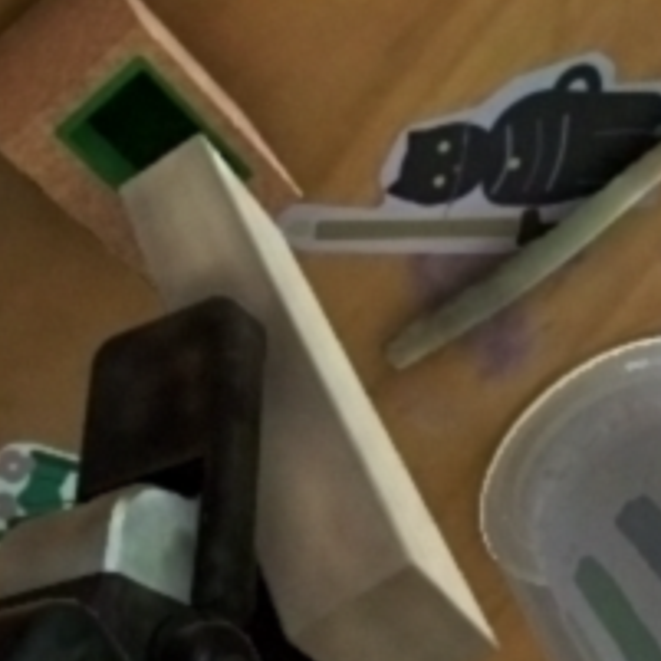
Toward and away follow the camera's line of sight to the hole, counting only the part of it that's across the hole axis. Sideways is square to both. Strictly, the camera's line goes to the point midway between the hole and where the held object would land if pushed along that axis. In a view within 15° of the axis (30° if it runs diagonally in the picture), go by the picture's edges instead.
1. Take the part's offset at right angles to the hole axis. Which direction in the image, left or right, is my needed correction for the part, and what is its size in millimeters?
Left, 1.9 mm
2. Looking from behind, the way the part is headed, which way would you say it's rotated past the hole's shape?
Clockwise.
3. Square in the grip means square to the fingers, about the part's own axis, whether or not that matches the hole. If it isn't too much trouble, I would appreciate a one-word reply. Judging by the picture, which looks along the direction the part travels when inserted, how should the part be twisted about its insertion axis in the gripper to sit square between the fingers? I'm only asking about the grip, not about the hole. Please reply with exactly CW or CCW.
CCW
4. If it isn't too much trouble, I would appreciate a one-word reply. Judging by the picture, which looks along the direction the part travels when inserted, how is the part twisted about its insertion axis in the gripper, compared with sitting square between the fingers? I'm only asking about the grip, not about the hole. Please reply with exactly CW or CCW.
CW
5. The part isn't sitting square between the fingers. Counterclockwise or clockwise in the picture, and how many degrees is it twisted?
Clockwise, 5.7°
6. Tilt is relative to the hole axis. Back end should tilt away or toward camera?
toward
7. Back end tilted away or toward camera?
away
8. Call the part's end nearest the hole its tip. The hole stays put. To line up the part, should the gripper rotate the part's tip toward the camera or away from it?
Rotate the tip 7.4° away from the camera.
